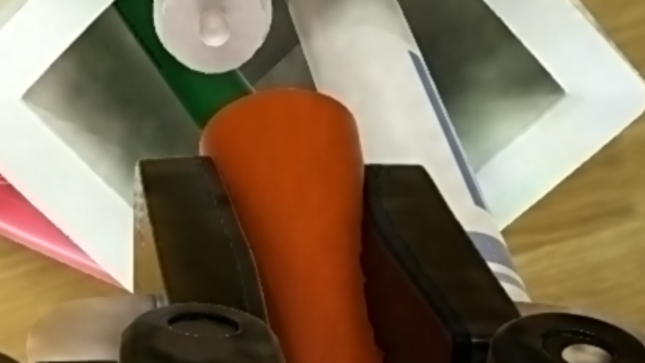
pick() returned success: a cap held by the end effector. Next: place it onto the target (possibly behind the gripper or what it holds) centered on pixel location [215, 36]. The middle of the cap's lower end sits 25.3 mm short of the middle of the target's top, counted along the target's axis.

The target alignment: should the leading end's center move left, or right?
Left
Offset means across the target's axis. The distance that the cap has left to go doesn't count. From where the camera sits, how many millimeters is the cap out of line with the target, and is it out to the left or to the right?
4 mm, to the right
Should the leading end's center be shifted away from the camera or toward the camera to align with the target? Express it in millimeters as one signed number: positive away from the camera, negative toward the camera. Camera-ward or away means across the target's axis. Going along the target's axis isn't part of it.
-3
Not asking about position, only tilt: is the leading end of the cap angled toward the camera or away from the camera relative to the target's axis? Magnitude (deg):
Toward, 27 degrees
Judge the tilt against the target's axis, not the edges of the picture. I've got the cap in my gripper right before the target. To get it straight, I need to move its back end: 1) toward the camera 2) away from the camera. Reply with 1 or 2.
1
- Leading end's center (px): (277, 138)
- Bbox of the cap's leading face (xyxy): [199, 86, 357, 186]
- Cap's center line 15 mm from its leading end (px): (295, 258)
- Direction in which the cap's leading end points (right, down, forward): [0.01, -0.78, 0.62]
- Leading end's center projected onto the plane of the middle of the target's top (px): (253, 50)
